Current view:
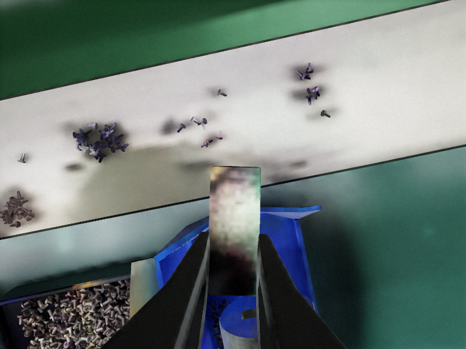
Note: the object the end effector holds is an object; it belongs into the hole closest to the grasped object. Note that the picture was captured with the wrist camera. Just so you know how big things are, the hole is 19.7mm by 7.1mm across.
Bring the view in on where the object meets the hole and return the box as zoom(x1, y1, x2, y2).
zoom(90, 79, 360, 349)
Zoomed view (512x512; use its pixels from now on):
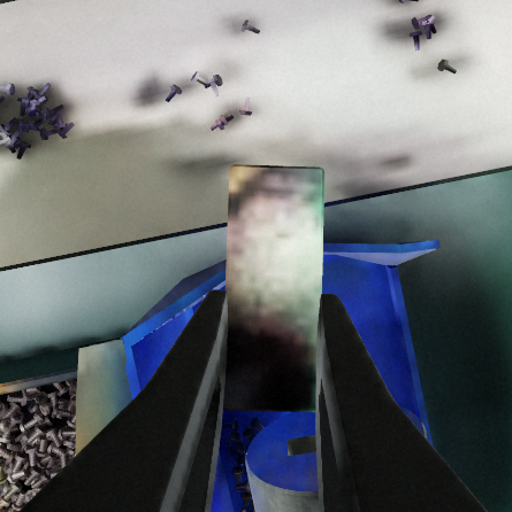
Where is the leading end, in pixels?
[269, 408]
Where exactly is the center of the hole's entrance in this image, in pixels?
[334, 439]
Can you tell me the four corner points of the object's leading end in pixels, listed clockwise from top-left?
[222, 403], [316, 405], [319, 413], [220, 410]
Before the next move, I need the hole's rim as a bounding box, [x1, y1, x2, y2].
[287, 424, 383, 456]
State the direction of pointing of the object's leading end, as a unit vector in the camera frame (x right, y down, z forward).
[-0.03, 1.00, -0.08]
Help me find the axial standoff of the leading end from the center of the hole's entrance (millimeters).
13.1
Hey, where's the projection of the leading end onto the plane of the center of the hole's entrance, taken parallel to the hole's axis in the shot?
[282, 471]
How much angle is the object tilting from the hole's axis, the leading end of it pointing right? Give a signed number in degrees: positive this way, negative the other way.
-13
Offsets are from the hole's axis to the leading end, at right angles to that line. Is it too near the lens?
Yes
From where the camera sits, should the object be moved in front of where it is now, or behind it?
behind
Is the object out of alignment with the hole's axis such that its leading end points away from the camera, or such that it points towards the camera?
towards
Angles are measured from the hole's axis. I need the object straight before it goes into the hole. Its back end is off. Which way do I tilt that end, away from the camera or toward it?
Toward the camera.
